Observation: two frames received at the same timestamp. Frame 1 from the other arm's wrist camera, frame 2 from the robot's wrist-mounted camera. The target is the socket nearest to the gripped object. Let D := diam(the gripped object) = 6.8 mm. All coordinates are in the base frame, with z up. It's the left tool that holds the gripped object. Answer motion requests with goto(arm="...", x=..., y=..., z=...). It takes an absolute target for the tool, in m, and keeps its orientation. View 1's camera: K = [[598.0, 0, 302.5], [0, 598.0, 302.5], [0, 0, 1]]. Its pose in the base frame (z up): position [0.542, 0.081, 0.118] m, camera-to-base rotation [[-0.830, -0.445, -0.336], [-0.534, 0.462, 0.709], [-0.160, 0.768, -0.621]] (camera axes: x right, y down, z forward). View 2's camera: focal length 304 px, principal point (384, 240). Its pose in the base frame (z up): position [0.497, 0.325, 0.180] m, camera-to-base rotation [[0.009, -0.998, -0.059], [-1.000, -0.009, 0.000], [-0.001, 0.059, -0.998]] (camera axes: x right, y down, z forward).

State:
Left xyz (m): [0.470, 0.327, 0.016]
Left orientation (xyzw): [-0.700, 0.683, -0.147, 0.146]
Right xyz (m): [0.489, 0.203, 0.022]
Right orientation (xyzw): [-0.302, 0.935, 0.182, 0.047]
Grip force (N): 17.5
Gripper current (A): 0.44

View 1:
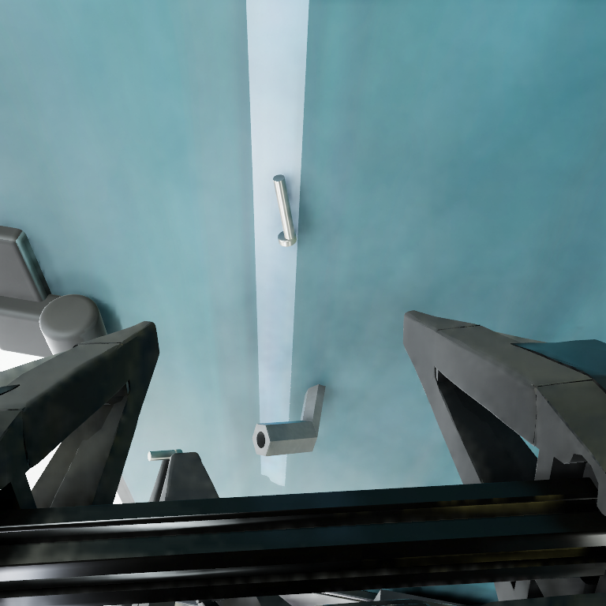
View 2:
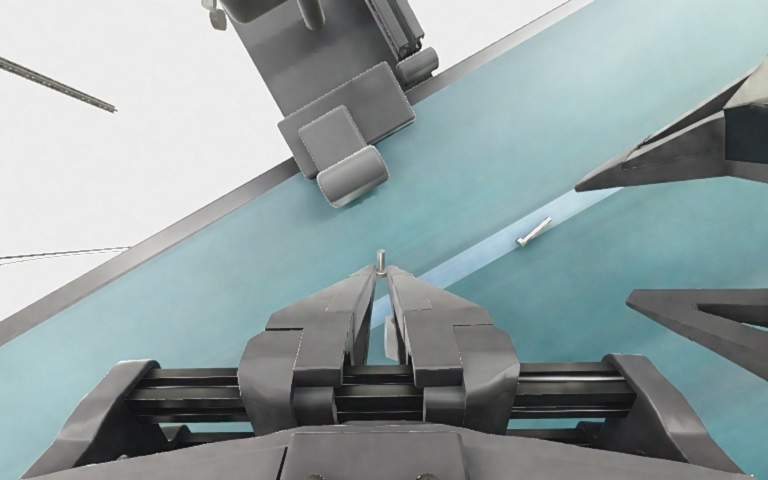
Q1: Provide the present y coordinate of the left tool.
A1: 0.327

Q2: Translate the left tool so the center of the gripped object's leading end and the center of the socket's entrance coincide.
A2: goto(arm="left", x=0.439, y=0.317, z=-0.002)

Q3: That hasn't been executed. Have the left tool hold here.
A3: goto(arm="left", x=0.470, y=0.327, z=0.016)
